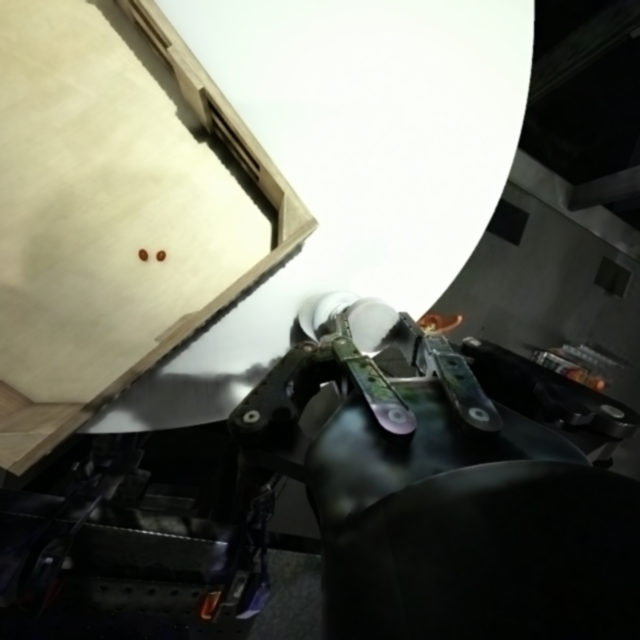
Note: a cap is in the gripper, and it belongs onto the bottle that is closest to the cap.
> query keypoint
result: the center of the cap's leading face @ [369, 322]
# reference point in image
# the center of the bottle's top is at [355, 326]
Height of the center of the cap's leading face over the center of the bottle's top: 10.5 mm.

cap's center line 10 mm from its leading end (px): [372, 328]
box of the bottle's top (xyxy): [335, 304, 375, 347]
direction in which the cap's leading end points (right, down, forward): [-0.01, -0.41, 0.91]
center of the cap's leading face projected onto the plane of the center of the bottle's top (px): [363, 320]

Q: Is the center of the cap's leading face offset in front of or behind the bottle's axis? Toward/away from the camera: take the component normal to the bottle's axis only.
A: behind

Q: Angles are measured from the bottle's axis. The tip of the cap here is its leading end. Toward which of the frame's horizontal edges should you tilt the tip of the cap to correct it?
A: Toward the bottom edge

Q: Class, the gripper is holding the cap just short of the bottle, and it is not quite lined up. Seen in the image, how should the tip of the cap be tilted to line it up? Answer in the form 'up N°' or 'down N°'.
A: down 21°

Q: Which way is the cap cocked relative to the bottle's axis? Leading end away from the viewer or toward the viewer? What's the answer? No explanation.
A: away

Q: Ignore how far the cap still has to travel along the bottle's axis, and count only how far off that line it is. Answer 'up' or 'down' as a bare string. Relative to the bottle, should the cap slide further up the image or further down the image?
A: down

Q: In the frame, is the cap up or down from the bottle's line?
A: It's up from the line in the frame.
